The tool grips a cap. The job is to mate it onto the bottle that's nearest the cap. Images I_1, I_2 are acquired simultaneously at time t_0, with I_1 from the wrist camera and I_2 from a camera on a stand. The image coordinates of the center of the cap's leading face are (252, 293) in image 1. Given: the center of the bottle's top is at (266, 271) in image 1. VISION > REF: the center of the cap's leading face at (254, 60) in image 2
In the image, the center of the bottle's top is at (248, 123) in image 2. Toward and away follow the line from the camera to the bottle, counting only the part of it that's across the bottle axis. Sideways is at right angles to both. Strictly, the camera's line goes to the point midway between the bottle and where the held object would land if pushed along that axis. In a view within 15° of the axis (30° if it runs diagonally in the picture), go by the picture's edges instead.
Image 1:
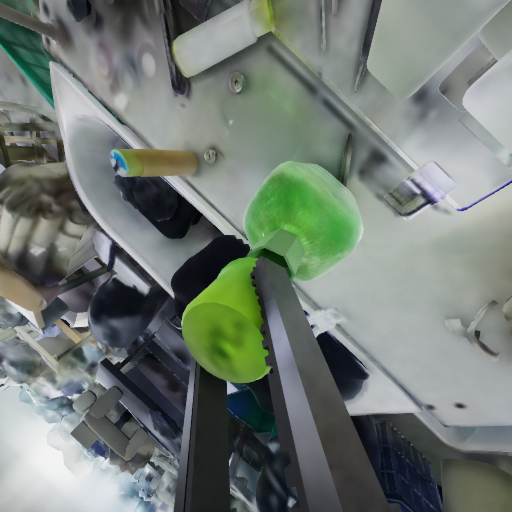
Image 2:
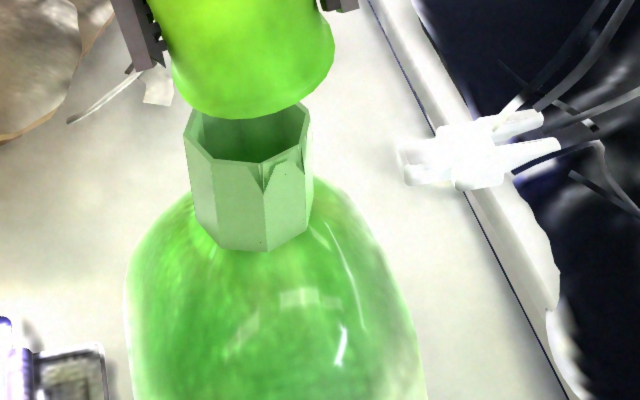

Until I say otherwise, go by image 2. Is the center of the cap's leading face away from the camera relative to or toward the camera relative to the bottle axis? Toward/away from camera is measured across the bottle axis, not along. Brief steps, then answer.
Image 2: leading end at (254, 60), bottle at (248, 123)
Image 1: leading end at (252, 293), bottle at (266, 271)
Let g be the gap along the axis, d the offset away from image 2's camera, and s the offset to the right in image 2
s ≈ 2.7 mm
In image 2 it looks 13.8 mm out along the axis: 0.75 g + 0.66 d - 0.01 s = 13.8
In image 1 it looks 0.2 mm across the axis (right is positive): 0.95 d - 0.32 s = 0.2
Solving: g = 17.5 mm, d = 1.1 mm
So: Away
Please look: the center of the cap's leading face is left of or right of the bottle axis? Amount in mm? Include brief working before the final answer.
Leading end at (254, 60), bottle at (248, 123)
Gap along the axis ≈ 17.3 mm
Pushed straight on, it lands at (259, 119)
Its miss has a component of 11.5 px right
Scale that way ≈ 4.23 px/mm
Offset = 11.5 / 4.23 = 2.7 mm
So: 2.7 mm right
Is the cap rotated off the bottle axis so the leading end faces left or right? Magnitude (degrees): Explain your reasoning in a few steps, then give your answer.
Leading end at (254, 60)
10 mm back along its center line: (244, 26)
If it were straight, that would be at (251, 24)
The difference has a component of 6.5 px left
At about 4.63 px/mm, that's 6.5 / 4.63 = 1.4 mm
Its back end leans asin(1.4 / 10) = 8° that way, so its leading end points right
So: 8° right
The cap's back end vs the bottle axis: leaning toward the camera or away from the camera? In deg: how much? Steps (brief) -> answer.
If it were straight, the cap would be seen about 53° from end-on
It's seen about 49° from end-on
Its back end leans 53 - 49 = 4° toward the camera, so its leading end points away from the camera
So: 4° toward
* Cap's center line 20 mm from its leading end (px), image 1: (233, 318)
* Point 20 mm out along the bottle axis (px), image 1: (252, 292)
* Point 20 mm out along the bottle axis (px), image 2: (241, 55)
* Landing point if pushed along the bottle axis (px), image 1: (264, 274)
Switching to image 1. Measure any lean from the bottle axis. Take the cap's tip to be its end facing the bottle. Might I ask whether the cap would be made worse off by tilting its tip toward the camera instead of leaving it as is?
No
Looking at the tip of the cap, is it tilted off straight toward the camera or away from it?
Away
